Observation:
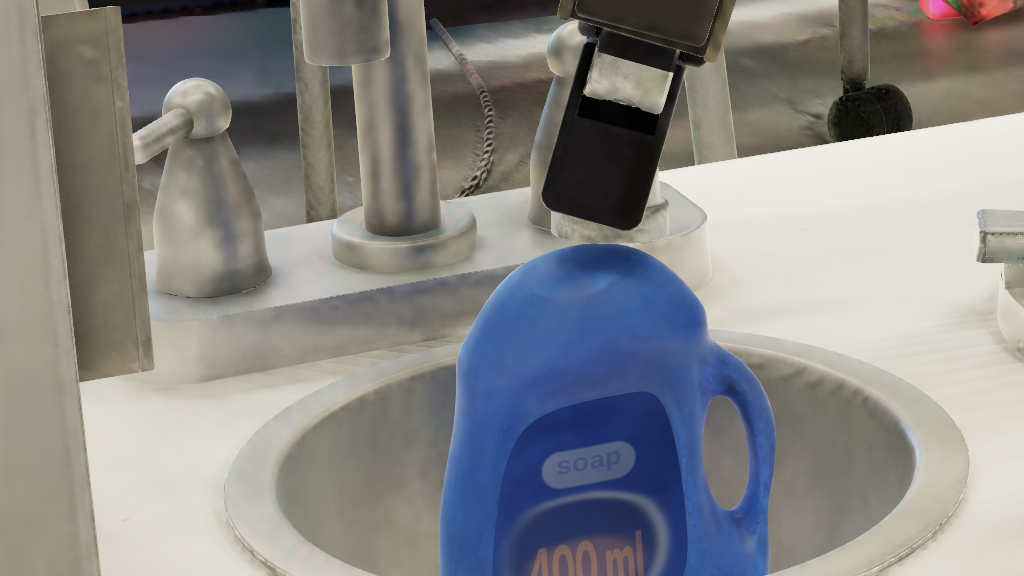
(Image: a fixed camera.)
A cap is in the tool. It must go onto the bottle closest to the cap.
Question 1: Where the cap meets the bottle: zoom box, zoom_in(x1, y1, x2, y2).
zoom_in(520, 150, 700, 330)
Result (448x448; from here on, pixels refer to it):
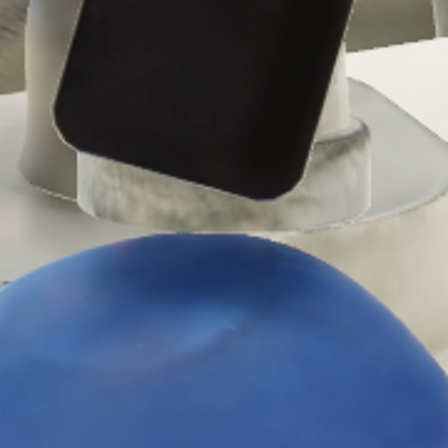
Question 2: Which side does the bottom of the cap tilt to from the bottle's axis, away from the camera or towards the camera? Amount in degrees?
9° towards
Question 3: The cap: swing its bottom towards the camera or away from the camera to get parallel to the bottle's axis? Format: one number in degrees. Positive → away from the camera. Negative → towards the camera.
9
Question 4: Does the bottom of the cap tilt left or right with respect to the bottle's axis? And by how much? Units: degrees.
3° left
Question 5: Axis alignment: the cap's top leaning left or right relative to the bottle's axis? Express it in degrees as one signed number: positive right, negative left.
3
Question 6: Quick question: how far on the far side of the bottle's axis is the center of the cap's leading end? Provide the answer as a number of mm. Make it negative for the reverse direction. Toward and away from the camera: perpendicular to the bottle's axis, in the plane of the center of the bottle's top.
2.0
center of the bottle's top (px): [183, 249]
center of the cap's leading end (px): [223, 207]
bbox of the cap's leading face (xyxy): [77, 180, 370, 235]
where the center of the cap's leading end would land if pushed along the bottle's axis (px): [225, 239]
